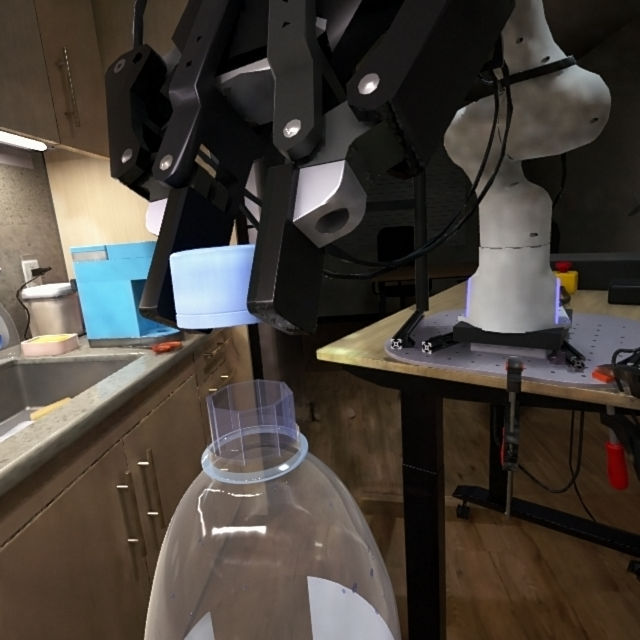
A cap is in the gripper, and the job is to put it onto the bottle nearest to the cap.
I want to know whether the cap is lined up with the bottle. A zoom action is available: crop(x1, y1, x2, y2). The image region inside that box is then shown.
crop(80, 190, 350, 460)
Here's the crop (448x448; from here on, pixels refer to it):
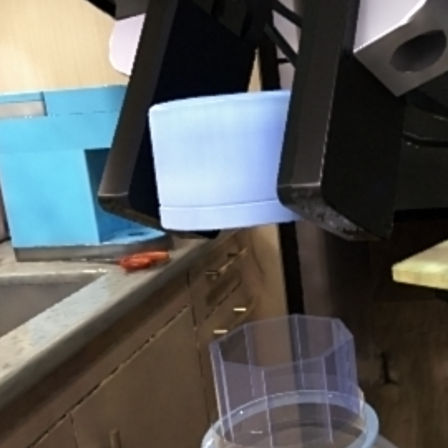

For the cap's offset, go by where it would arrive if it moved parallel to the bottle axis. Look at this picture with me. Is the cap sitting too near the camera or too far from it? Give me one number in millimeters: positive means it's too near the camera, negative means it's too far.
+1.3 mm

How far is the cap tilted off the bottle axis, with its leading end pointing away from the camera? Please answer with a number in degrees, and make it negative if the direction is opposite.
-5

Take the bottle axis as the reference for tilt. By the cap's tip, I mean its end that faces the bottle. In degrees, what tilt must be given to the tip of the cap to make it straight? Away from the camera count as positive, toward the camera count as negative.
+5°

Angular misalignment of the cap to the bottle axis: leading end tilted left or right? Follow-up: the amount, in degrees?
0°

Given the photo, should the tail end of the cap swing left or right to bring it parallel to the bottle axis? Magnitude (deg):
0°

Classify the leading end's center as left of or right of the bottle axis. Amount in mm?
Left, 1.0 mm

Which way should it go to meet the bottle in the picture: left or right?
Right
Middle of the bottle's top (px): (280, 339)
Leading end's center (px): (259, 214)
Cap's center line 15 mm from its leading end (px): (248, 121)
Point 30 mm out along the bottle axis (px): (260, 165)
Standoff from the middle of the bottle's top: 22.3 mm
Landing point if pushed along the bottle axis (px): (275, 343)
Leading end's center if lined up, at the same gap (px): (265, 212)
